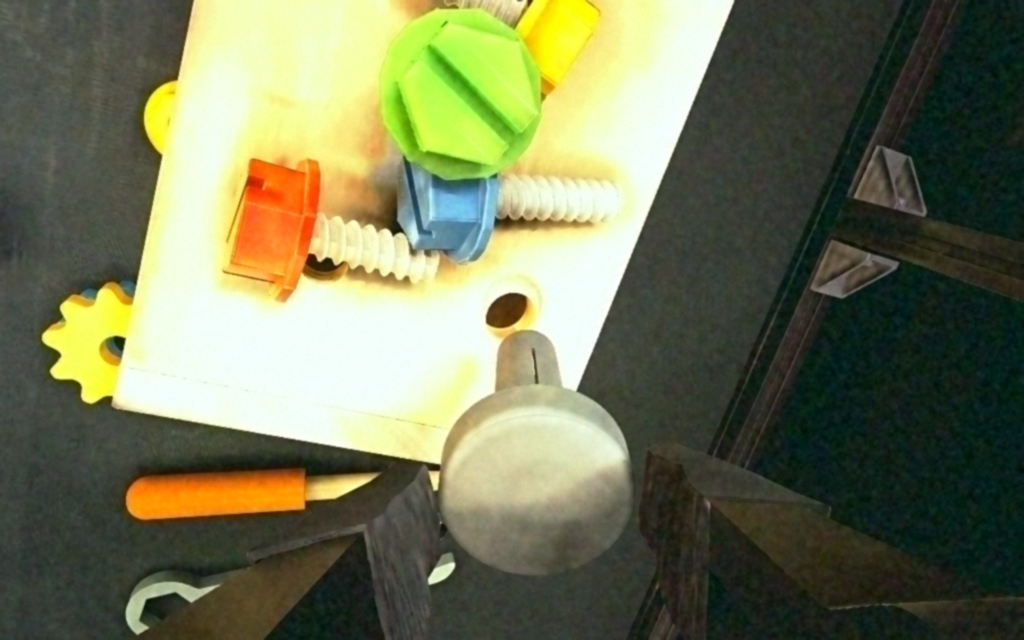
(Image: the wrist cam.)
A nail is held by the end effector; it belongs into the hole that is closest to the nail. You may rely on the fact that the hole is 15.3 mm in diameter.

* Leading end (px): (526, 356)
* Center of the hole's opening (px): (511, 318)
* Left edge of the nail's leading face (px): (496, 356)
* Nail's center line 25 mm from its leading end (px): (530, 408)
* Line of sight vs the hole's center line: 25°
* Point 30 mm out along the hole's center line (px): (540, 359)
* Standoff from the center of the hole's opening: 37 mm
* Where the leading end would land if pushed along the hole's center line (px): (492, 304)
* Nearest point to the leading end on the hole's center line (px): (548, 371)
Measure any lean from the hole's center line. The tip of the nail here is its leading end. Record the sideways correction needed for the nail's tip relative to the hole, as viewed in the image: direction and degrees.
Left, 13°
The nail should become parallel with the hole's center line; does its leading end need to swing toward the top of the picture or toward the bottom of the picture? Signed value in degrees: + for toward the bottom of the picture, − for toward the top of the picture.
1
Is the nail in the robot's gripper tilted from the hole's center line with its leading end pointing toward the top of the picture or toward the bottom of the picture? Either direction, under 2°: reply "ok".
ok
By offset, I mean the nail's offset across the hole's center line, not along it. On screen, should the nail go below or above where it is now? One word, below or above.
below
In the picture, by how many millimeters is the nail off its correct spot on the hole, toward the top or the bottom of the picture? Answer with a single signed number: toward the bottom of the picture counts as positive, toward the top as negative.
-5 mm
